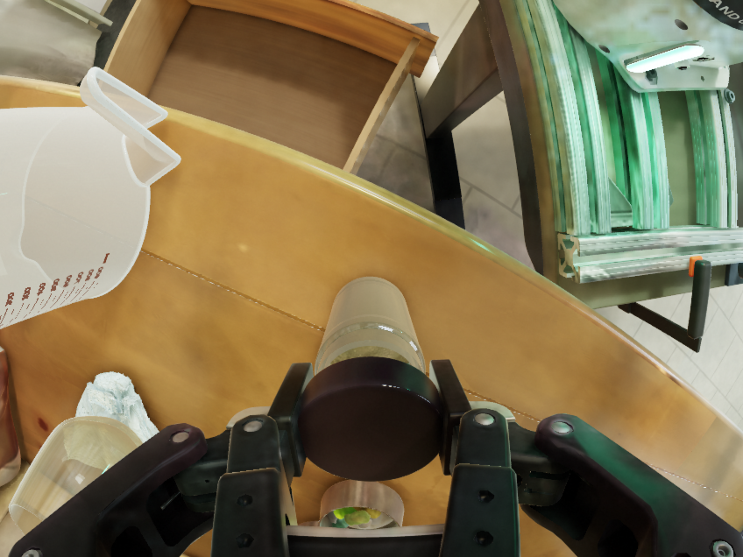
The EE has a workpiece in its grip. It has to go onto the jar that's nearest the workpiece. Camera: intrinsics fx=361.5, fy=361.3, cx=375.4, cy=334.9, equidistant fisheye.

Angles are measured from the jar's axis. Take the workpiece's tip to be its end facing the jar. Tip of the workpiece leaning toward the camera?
Yes
